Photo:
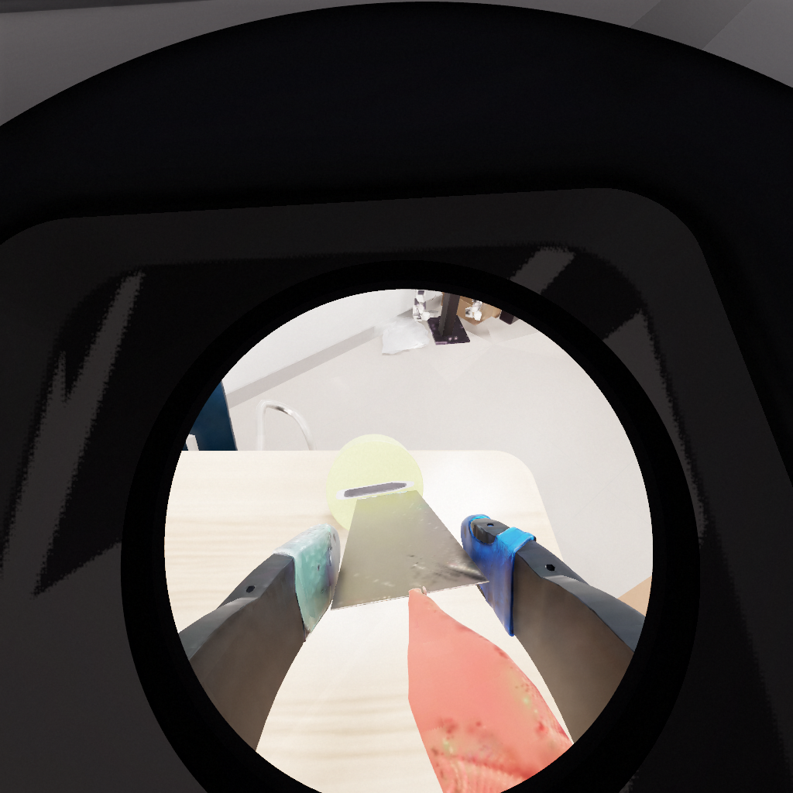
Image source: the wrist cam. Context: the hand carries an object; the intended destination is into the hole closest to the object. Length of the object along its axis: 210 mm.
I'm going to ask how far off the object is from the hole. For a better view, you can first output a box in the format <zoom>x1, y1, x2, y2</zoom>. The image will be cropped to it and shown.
<zoom>260, 390, 550, 680</zoom>
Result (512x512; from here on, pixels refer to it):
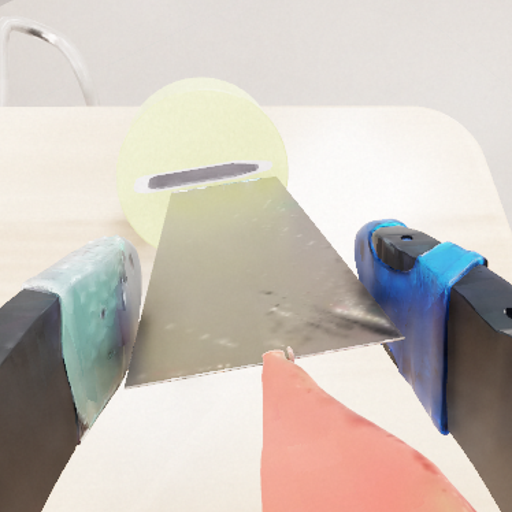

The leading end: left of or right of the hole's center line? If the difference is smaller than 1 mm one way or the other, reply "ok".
Right

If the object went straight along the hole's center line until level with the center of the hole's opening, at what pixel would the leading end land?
(220, 170)

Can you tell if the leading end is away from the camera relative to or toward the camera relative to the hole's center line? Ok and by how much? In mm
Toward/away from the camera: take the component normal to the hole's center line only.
0.0 mm

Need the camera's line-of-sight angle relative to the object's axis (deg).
10°

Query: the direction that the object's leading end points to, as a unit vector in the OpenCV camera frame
[-0.10, 0.12, 0.99]

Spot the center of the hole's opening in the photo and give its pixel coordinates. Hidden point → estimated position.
(203, 174)

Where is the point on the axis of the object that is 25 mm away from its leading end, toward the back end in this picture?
(228, 196)

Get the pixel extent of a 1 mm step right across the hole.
2.3

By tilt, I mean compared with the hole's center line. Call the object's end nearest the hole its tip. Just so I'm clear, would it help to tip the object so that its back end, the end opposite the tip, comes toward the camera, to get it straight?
No

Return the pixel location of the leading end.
(224, 184)
